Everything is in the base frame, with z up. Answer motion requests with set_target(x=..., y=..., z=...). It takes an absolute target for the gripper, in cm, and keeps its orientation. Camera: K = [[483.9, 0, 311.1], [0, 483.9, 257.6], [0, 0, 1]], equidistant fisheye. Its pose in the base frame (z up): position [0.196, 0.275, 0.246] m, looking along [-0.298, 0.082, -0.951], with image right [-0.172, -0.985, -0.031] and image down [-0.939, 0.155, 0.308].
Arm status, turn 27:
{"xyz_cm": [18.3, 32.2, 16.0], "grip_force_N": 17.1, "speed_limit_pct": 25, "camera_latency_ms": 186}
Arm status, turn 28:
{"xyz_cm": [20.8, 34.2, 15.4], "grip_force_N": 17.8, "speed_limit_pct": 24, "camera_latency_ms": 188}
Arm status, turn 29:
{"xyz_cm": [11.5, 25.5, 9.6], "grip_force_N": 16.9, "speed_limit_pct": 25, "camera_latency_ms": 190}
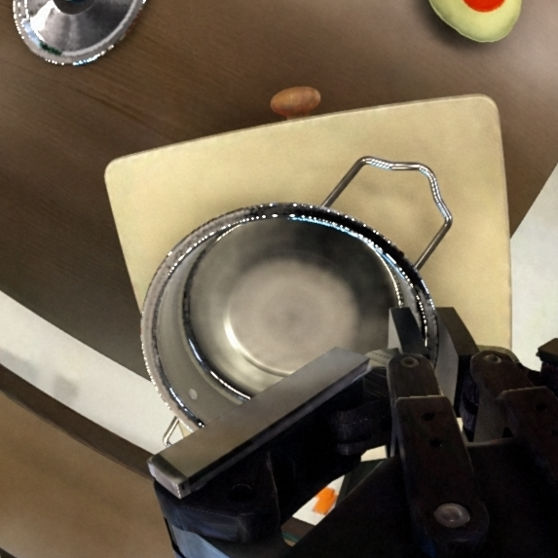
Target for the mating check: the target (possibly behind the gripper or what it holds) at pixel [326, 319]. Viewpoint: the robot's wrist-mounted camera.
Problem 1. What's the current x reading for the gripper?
11.5

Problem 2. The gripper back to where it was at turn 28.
set_target(x=20.8, y=34.2, z=15.4)

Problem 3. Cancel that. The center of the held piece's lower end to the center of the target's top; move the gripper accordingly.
set_target(x=11.1, y=24.3, z=9.4)
